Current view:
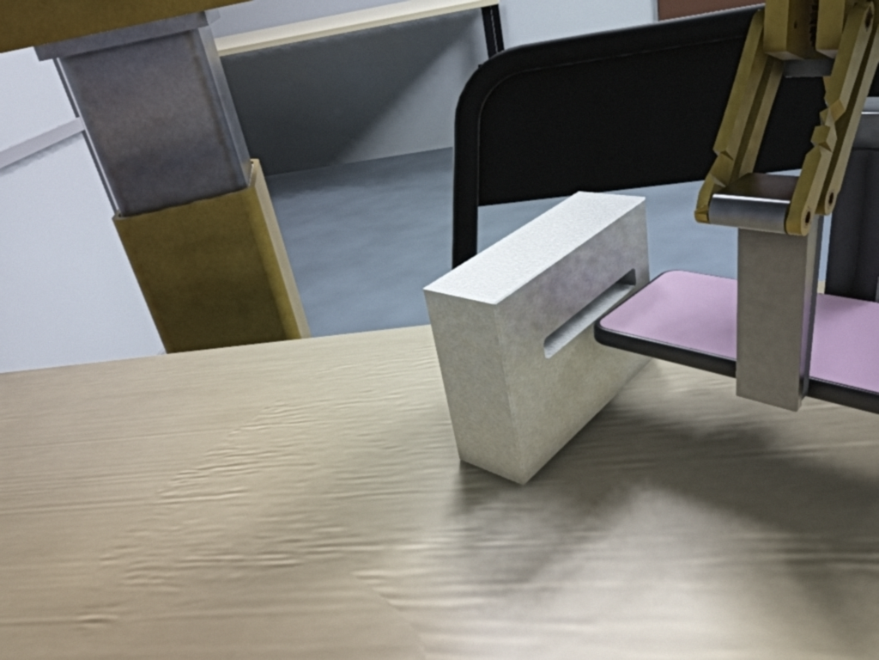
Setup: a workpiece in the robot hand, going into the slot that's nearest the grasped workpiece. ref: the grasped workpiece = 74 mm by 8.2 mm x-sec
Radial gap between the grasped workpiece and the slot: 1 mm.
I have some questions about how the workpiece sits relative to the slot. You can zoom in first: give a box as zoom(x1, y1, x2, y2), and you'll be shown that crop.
zoom(429, 110, 879, 560)
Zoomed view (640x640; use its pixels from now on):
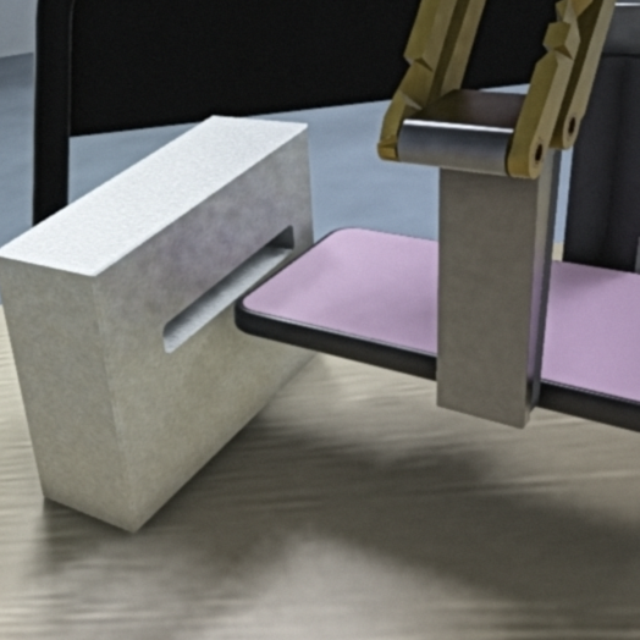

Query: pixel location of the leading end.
[284, 273]

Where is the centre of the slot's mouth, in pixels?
[233, 285]

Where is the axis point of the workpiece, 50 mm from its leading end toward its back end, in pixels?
[434, 304]

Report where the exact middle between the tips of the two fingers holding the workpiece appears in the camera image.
[547, 365]

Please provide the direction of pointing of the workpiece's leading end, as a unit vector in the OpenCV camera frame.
[-0.73, -0.21, 0.66]

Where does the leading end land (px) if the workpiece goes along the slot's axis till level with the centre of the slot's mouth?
[274, 271]

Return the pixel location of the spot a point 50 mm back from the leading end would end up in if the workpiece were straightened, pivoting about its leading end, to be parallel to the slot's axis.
[435, 301]

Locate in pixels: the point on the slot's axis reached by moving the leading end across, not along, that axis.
[242, 287]

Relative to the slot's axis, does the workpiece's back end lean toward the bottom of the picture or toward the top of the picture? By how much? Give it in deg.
down, 1°

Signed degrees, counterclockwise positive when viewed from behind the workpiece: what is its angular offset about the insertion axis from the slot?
-3

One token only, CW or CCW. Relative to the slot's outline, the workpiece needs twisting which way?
CCW

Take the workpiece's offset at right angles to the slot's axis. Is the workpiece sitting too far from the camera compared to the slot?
Yes

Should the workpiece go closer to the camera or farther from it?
Closer

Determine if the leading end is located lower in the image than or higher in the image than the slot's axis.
higher
